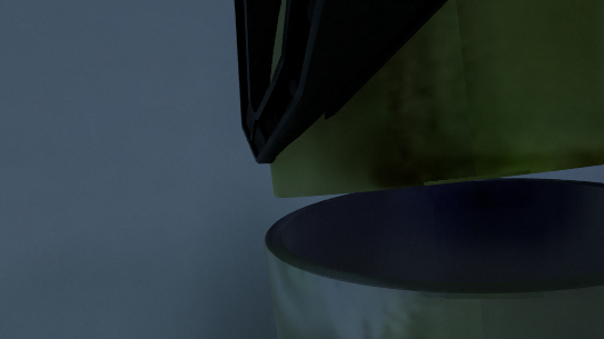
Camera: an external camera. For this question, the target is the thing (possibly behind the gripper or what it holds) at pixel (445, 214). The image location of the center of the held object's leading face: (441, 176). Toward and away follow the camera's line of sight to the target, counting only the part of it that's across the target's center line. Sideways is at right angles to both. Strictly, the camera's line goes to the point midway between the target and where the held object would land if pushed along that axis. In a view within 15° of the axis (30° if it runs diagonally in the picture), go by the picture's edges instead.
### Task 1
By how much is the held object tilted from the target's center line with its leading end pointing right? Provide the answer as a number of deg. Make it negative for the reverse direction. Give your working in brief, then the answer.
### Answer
Leading end at (441, 176)
30 mm back along its center line: (426, 56)
If it were straight, that would be at (431, 51)
The difference has a component of 5.0 px left
At about 4.62 px/mm, that's 5.0 / 4.62 = 1.1 mm
Its upper end leans asin(1.1 / 30) = 2° that way, so its leading end points right
Final answer: 2
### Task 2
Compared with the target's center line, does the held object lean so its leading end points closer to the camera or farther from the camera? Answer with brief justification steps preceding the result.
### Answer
If it were straight, the held object would be seen about 80° from end-on
It's seen about 88° from end-on
Its upper end leans 88 - 80 = 8° farther from the camera, so its leading end points closer to the camera
Final answer: Closer
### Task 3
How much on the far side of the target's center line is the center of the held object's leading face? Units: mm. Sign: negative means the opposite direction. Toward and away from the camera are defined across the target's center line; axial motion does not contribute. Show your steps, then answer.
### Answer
Leading end at (441, 176), target at (445, 214)
Gap along the axis ≈ 7.1 mm
Pushed straight on, it lands at (443, 204)
Its miss has a component of 10.1 px farther from the camera
Scale that way ≈ 1.02 px/mm
Offset = 10.1 / 1.02 = 9.9 mm
Final answer: 9.9
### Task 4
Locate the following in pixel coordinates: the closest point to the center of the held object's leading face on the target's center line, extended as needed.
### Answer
(442, 184)
